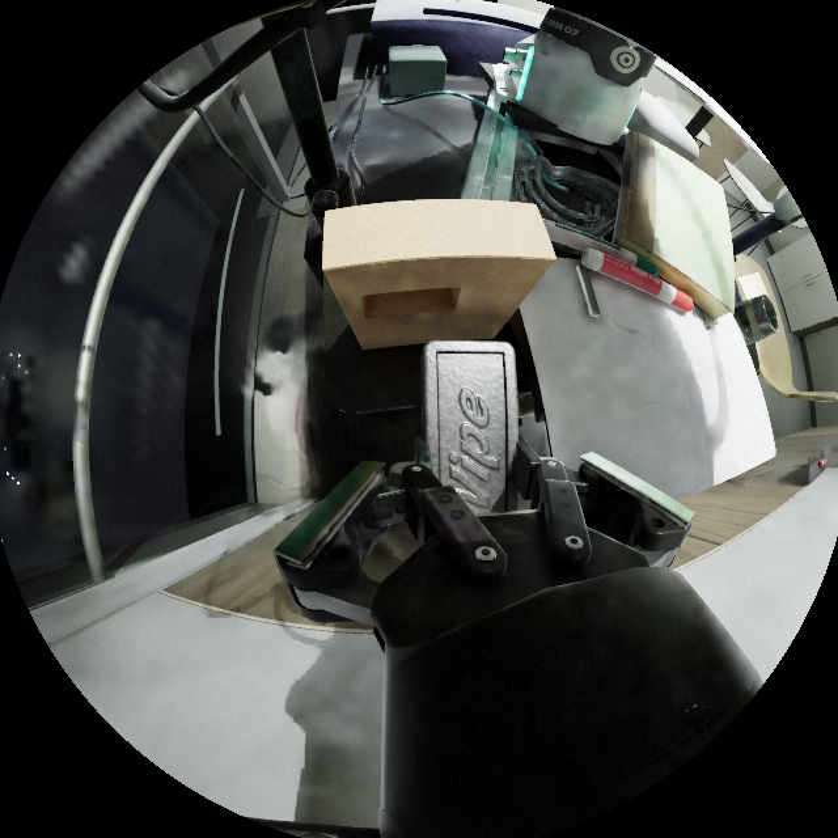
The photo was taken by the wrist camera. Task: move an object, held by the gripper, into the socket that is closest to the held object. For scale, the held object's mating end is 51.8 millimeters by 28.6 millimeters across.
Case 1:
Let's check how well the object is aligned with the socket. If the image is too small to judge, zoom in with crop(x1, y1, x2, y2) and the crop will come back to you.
crop(300, 200, 640, 540)
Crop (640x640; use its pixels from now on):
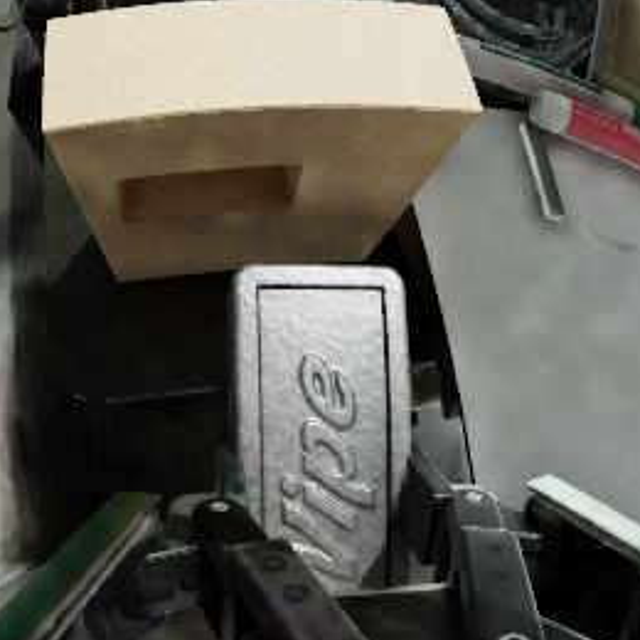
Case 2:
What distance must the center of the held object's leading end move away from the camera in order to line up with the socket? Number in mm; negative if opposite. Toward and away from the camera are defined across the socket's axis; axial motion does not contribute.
-20.5
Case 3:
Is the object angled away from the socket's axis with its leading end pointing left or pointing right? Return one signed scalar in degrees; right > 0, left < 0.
5.2
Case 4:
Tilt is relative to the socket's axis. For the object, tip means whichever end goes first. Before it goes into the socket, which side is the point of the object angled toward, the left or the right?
It's angled toward the right.
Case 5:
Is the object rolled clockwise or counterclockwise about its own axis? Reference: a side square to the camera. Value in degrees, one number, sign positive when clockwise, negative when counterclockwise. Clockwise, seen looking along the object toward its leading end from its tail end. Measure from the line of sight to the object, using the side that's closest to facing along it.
10.2
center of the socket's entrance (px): (207, 194)
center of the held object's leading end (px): (311, 273)
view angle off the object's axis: 73.8 degrees
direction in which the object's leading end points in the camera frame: [-0.02, -1.00, 0.04]
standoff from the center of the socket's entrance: 21.3 mm
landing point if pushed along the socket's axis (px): (301, 210)
